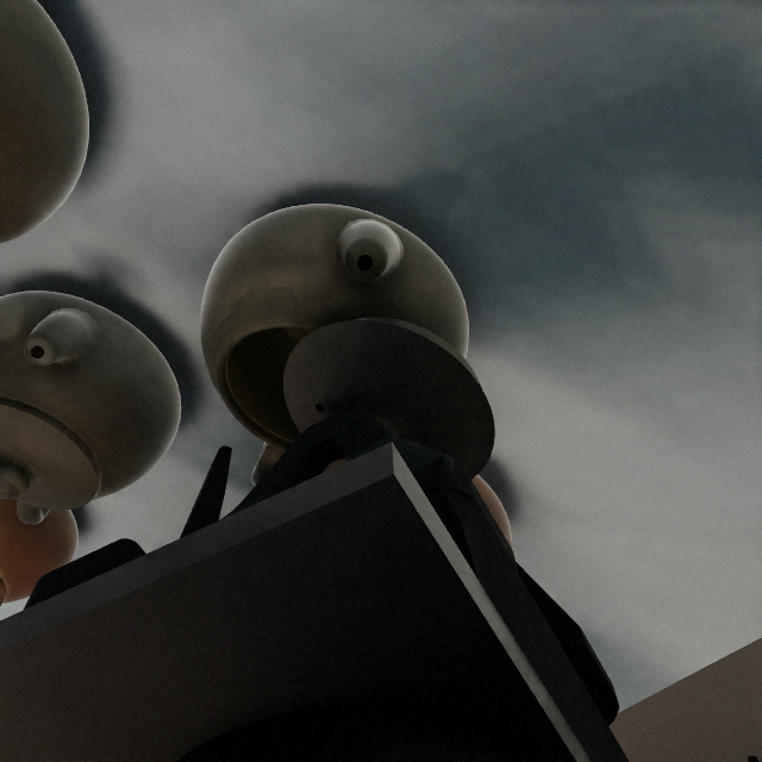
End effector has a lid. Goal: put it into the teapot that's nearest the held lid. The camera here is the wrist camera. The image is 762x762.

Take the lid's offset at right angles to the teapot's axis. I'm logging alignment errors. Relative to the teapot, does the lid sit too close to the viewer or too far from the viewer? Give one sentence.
It sits too close to the viewer.
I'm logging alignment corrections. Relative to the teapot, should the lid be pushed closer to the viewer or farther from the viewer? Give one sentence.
It should be pushed farther from the viewer.
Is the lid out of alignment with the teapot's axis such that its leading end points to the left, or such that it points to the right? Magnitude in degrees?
8° right
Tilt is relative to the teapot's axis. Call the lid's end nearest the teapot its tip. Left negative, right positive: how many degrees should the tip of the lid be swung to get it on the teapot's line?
-8°
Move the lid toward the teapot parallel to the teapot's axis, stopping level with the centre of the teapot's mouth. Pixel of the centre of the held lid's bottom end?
[401, 376]
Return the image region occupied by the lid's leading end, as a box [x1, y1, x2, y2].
[312, 315, 485, 460]
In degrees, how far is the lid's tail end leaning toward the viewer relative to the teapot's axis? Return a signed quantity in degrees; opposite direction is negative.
2
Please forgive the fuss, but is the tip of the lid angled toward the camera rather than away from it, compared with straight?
No
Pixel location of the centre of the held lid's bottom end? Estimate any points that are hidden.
[396, 392]
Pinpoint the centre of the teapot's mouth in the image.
[308, 396]
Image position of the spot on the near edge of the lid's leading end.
[423, 326]
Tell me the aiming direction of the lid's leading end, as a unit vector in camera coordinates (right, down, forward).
[0.34, -0.60, 0.72]
